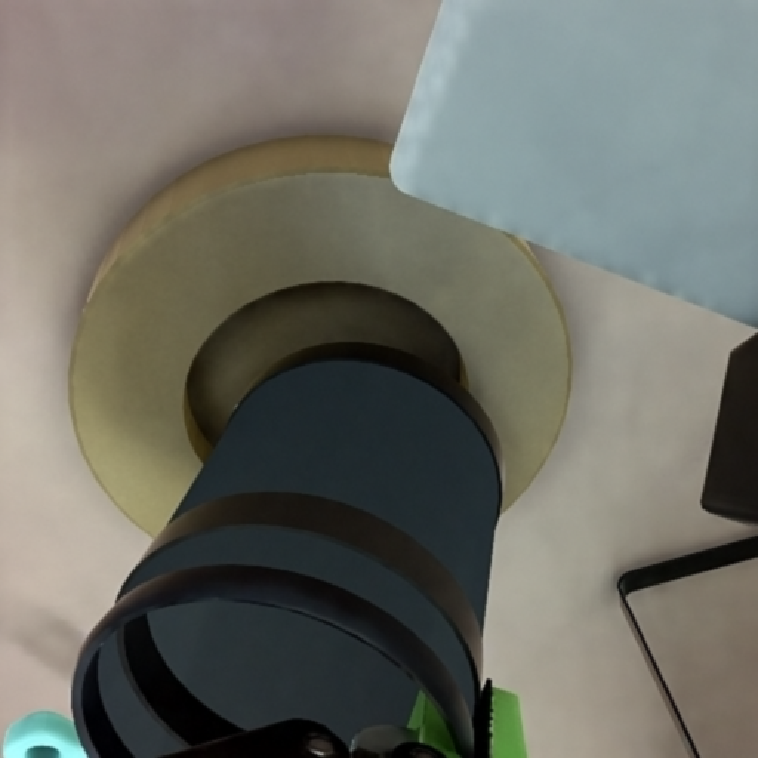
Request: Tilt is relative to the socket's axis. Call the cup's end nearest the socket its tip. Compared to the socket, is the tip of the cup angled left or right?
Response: Right.
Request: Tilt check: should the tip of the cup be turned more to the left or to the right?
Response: left
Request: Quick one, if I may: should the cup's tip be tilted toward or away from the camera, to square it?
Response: Toward
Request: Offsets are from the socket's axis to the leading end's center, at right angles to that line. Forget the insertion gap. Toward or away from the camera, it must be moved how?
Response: Toward the camera
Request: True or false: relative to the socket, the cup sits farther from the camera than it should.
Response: True
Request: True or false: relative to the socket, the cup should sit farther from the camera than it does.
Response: False
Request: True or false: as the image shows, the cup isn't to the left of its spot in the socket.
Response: True
